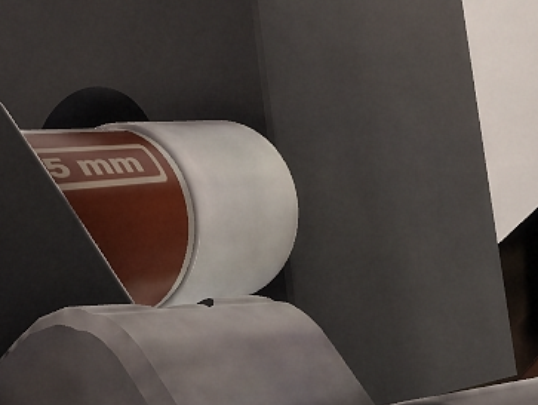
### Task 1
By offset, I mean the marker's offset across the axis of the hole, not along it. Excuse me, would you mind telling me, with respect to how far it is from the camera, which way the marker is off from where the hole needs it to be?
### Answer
Too near the camera
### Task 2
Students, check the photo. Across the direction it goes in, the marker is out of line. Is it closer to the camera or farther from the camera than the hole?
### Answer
Closer
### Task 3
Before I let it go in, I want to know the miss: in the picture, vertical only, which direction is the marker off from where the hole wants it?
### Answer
Down
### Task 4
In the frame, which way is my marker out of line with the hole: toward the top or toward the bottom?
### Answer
bottom
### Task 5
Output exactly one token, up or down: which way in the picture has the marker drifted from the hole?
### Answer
down
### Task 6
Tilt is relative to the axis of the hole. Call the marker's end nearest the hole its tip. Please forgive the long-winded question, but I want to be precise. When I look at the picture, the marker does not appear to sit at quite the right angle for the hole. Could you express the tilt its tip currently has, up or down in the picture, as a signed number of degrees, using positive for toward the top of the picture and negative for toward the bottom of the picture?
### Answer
+4°
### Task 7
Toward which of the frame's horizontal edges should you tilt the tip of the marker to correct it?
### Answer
Toward the bottom edge
